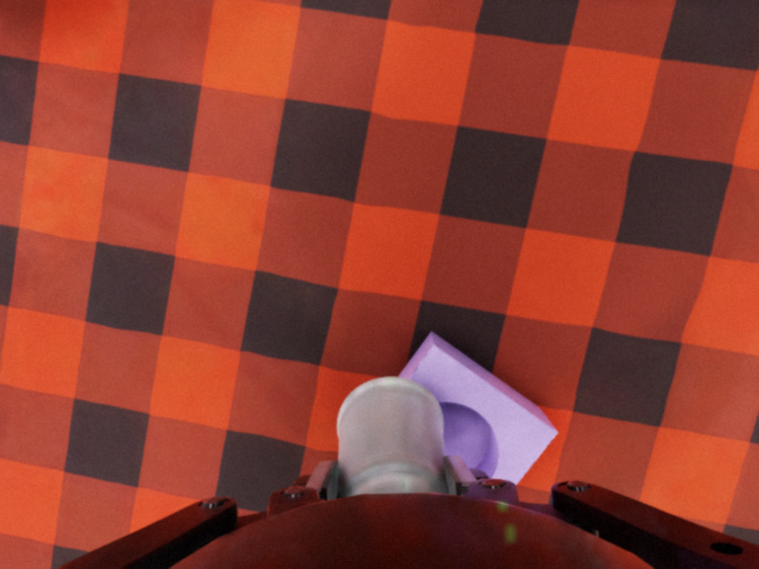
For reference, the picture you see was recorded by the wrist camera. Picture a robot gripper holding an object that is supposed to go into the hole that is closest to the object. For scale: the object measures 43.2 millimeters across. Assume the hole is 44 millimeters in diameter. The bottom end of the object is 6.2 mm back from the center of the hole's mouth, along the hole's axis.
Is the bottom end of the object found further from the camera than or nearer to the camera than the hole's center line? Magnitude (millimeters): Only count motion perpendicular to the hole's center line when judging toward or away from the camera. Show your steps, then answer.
Leading end at [390, 422], hole at [445, 453]
Gap along the axis ≈ 6.2 mm
Pushed straight in, it lands at [390, 417]
Its miss has a component of 35.1 px nearer to the camera
Scale that way ≈ 2.31 px/mm
Offset = 35.1 / 2.31 = 15.2 mm
So: 15.2 mm nearer

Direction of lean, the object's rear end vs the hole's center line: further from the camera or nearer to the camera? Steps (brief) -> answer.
If it were straight, the object would be seen about 21° from end-on
It's seen about 34° from end-on
Its rear end leans 34 - 21 = 13° further from the camera, so its leading end points nearer to the camera
So: further

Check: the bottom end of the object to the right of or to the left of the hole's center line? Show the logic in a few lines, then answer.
Leading end at [390, 422], hole at [445, 453]
Gap along the axis ≈ 6.2 mm
Pushed straight in, it lands at [390, 417]
Its miss has a component of 54.5 px to the left
Scale that way ≈ 2.39 px/mm
Offset = 54.5 / 2.39 = 22.8 mm
So: left

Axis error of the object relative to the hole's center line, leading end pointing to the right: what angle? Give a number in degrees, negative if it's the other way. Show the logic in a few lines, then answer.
Leading end at [390, 422]
30 mm back along its center line: [392, 473]
If it were straight, that would be at [385, 455]
The difference has a component of 6.7 px to the right
At about 2.89 px/mm, that's 6.7 / 2.89 = 2.3 mm
Its rear end leans asin(2.3 / 30) = 4° that way, so its leading end points to the left
So: -4
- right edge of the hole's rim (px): [499, 453]
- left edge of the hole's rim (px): [393, 452]
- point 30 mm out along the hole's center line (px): [450, 490]
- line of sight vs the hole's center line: 25°
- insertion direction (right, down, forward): [0.08, -0.09, 0.99]
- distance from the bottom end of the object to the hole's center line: 27.4 mm
